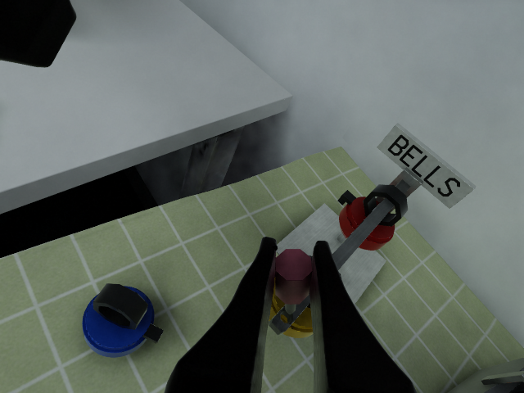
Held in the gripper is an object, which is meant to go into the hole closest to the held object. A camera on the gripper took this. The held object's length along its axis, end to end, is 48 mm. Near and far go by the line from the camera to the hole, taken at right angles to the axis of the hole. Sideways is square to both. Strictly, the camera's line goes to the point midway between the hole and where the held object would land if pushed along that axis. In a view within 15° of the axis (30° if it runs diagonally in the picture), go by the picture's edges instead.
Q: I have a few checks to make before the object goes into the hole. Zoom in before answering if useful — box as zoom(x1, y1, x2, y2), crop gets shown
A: zoom(270, 260, 370, 360)
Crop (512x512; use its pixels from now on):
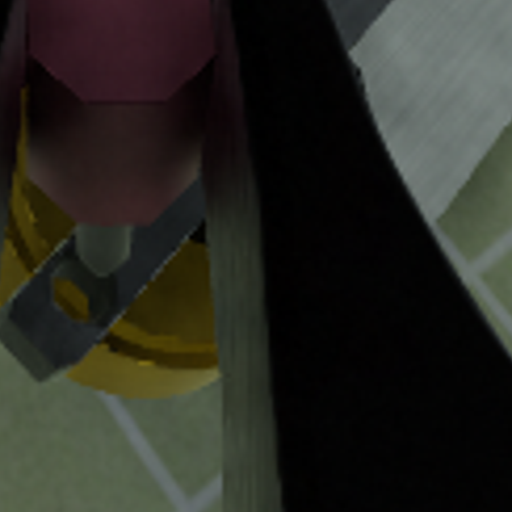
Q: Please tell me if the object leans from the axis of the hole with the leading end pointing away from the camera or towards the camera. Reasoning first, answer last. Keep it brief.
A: Leading end at [101, 267]
30 mm back along its center line: [112, 125]
If it were straight, that would be at [235, 150]
The difference has a component of 65.2 px towards the camera
At about 9.32 px/mm, that's 65.2 / 9.32 = 7.0 mm
Its rear end leans asin(7.0 / 30) = 13° that way, so its leading end points away from the camera
Answer: Away
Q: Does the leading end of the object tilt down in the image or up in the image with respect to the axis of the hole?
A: Down
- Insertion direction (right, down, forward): [-0.34, 0.59, 0.74]
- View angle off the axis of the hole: 30°
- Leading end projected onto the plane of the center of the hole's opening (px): [83, 282]
